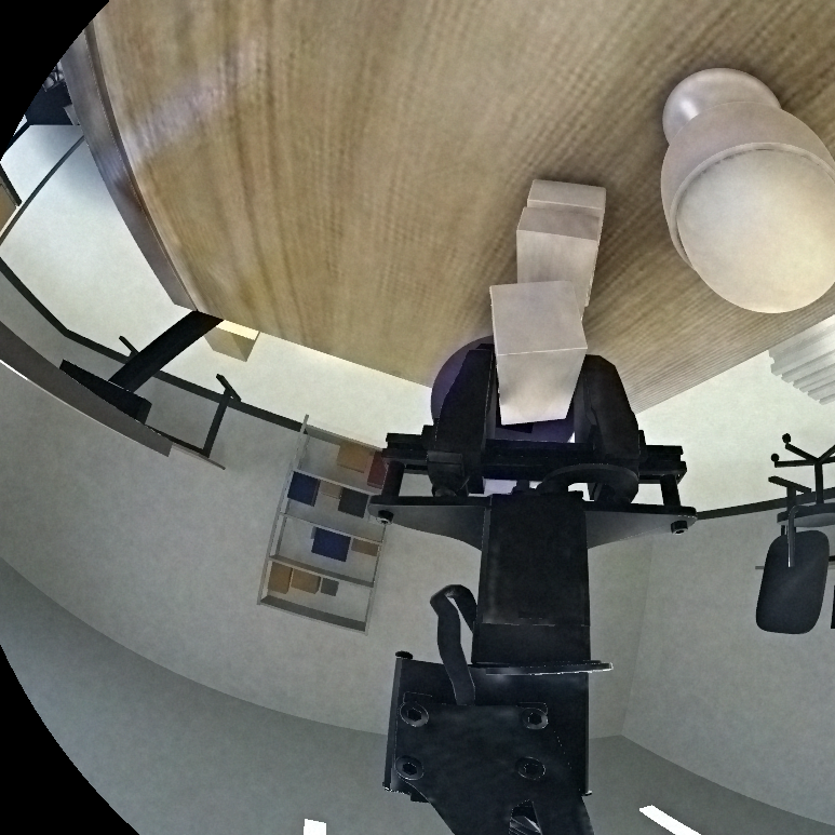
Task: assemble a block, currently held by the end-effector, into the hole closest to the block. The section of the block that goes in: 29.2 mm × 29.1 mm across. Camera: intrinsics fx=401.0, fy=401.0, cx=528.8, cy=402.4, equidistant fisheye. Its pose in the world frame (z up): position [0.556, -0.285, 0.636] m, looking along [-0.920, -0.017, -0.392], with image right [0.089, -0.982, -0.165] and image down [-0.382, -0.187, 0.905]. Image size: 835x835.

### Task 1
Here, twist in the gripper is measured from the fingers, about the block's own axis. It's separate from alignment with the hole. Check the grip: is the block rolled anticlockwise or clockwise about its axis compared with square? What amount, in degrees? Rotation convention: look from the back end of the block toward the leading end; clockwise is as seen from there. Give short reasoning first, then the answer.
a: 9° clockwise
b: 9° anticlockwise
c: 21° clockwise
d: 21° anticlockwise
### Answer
Across its leading end, its midline runs from [498, 396] to [560, 390]
Square in the fingers, that would run from [498, 391] to [561, 394]
So it's rolled about 9° anticlockwise
=> b
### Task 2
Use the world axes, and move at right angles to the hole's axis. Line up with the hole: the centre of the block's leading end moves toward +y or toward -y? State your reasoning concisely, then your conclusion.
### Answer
Move to the right ≈ -11.6 mm, along [0.06, -0.98, -0.17]
Move away from the viewer ≈ -1.0 mm, along [-0.01, 0.17, -0.98]
y: -11.6 × -0.98 + -1.0 × 0.17 = 11.2 mm
=> +y
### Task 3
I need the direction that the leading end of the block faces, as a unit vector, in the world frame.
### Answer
[-1.00, -0.06, 0.01]
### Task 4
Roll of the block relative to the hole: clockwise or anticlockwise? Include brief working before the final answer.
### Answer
Across its leading end, its midline runs from [498, 396] to [560, 390]
Matched to the hole, that would run from [499, 387] to [560, 398]
So it's rolled about 18° anticlockwise
=> Anticlockwise
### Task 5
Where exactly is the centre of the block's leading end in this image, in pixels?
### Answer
[530, 393]
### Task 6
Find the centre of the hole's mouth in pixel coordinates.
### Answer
[505, 397]
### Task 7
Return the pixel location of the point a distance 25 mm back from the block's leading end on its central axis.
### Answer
[532, 367]
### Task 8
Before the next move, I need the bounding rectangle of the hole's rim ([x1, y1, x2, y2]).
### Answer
[465, 363, 543, 433]
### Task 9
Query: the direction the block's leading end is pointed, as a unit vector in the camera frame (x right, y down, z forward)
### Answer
[-0.03, 0.40, 0.92]
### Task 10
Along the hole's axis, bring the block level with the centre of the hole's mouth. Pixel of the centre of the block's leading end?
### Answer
[529, 395]
